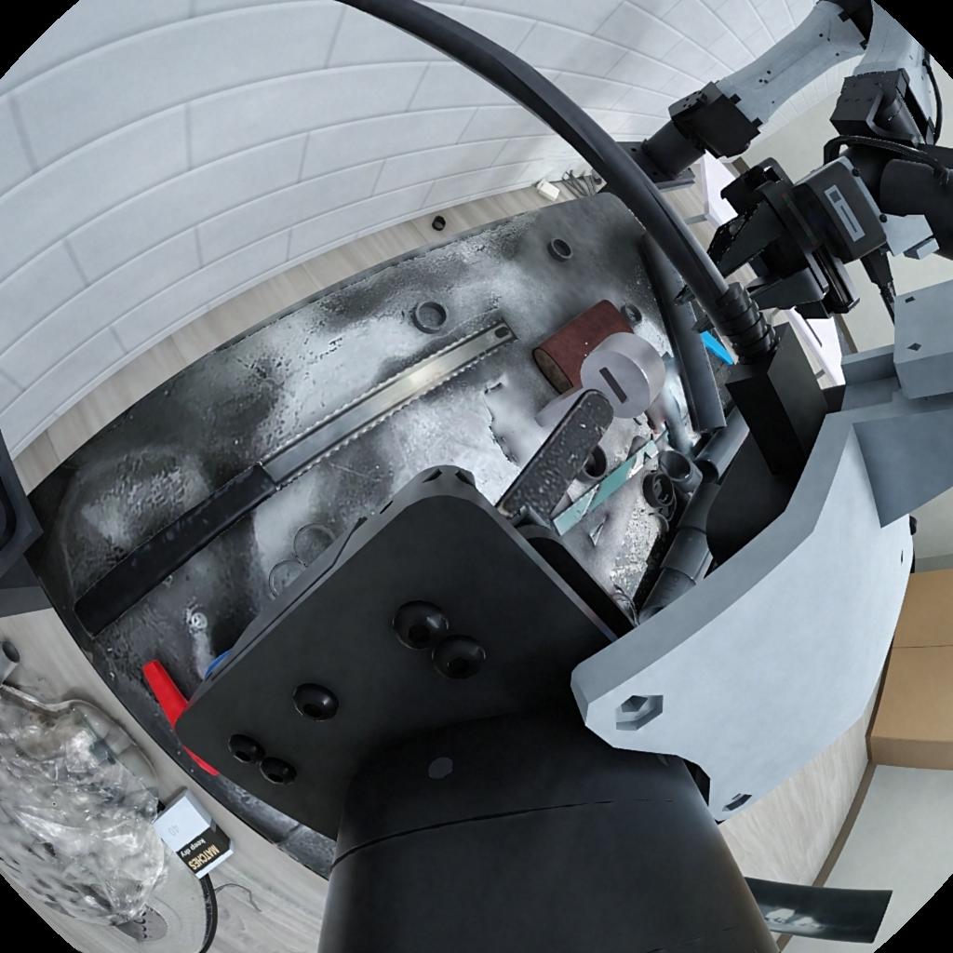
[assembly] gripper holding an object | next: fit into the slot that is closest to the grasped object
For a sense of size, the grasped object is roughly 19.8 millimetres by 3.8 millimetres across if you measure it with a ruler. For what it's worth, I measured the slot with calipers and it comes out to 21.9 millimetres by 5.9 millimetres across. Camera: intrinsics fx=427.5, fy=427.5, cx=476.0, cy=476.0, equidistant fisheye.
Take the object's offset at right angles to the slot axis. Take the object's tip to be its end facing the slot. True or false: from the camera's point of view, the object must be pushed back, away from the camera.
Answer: True
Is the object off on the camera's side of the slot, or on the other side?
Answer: the camera's side
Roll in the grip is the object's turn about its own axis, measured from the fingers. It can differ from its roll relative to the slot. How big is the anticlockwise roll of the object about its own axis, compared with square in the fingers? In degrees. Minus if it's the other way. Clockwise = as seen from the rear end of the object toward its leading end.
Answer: 7
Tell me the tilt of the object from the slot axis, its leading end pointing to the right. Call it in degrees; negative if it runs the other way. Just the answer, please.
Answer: -5
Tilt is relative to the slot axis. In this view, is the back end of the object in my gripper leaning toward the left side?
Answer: No
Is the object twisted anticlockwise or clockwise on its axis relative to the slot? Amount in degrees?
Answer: anticlockwise, 6°
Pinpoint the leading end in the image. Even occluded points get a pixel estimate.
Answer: [604, 397]
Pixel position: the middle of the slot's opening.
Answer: [614, 385]
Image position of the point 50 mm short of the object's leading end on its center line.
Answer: [556, 464]
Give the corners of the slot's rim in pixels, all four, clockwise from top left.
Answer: [598, 370], [605, 366], [629, 400], [622, 404]
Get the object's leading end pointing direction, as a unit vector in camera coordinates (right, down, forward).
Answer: [0.58, -0.68, 0.46]
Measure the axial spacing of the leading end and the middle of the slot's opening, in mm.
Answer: 16.0 mm
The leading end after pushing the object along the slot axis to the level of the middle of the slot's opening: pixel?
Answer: [618, 381]
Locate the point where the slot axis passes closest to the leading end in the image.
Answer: [599, 401]
